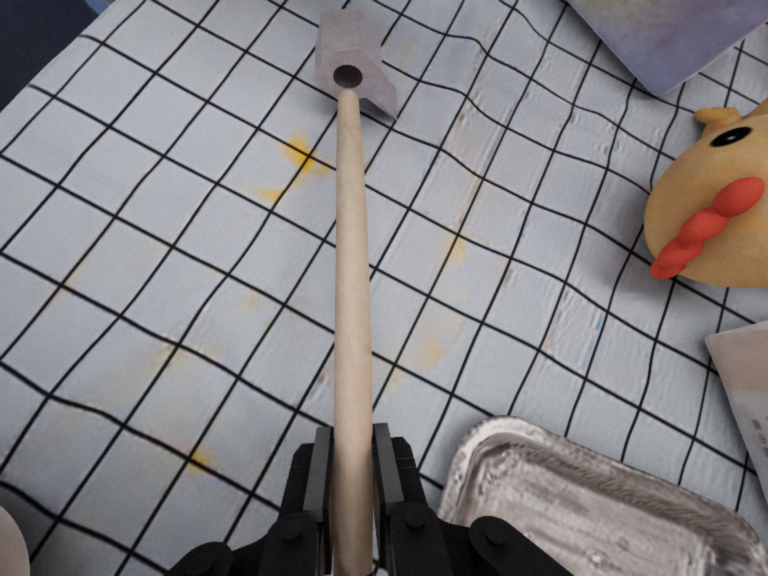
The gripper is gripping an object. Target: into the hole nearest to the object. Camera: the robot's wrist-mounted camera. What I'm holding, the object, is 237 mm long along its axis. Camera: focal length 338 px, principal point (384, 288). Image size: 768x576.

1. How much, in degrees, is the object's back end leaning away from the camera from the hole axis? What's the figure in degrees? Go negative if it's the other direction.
-13.6

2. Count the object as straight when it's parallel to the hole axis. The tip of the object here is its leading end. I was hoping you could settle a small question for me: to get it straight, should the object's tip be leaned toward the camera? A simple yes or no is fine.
Yes
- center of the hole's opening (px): (348, 77)
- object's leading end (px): (348, 98)
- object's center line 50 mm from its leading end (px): (349, 161)
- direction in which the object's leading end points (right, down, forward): [-0.05, -0.90, 0.44]
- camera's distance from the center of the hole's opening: 23.8 cm
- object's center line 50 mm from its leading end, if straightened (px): (349, 176)
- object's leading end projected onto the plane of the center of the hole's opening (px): (348, 74)
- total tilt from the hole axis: 13.6°
